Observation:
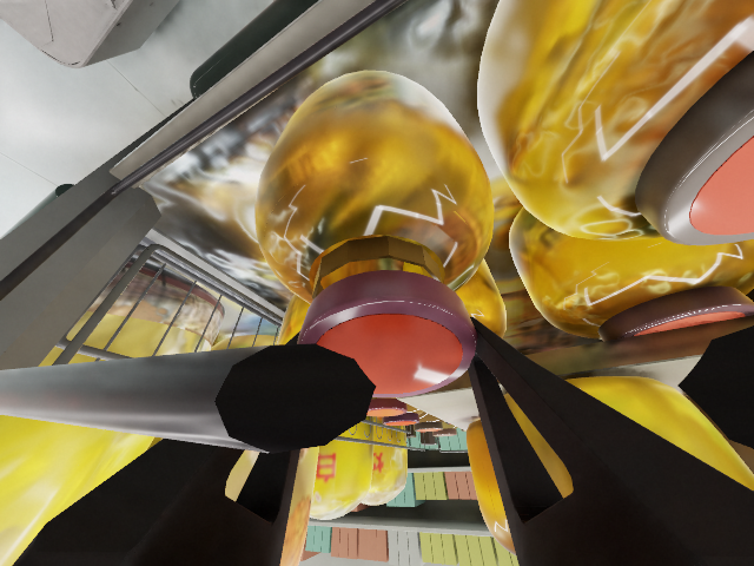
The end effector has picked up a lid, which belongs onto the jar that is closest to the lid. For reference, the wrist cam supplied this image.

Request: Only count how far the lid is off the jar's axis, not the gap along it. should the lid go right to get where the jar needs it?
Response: no
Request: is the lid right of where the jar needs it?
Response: yes
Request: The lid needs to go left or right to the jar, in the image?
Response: Left
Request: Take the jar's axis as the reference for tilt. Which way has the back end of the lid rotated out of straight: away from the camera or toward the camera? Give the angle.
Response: Toward the camera, 11.1°
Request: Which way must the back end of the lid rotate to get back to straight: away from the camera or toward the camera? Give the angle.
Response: Away from the camera, 11.1°
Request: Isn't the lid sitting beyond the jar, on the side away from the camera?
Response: Yes
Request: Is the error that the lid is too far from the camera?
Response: Yes
